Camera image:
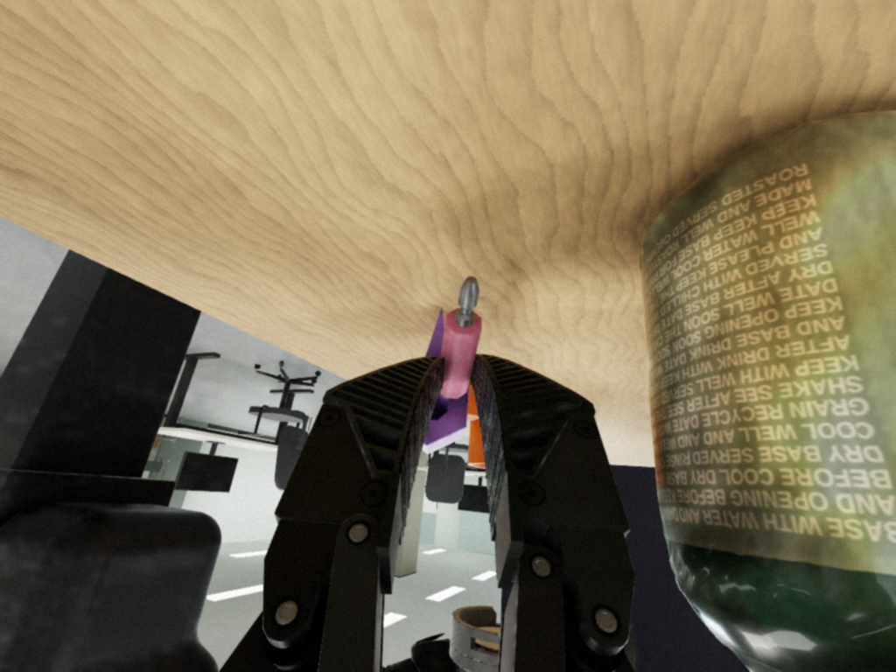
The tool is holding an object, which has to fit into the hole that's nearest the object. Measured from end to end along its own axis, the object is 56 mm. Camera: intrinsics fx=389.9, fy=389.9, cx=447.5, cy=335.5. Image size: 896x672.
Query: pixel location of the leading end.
(451, 385)

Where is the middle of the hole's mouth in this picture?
(431, 401)

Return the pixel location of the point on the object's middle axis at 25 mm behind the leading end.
(459, 346)

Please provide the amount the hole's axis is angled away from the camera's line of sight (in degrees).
12

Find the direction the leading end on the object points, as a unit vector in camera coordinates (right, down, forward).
[-0.10, 0.66, 0.75]

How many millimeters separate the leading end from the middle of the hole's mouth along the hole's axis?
Unclear from nearly end-on: probably 0 to 15 mm. A look from the side would settle it.

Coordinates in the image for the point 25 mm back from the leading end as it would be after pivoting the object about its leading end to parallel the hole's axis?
(455, 367)

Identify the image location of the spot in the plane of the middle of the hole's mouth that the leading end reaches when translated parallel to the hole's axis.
(451, 387)

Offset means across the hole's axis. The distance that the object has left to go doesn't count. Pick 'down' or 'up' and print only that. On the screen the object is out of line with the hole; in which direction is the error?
up

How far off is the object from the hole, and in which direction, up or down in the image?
6 mm up

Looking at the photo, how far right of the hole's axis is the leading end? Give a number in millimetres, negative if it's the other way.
8

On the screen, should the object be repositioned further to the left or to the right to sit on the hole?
It should be repositioned further to the left.

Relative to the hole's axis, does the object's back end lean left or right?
right

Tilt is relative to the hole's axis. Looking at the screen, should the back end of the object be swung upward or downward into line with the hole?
downward
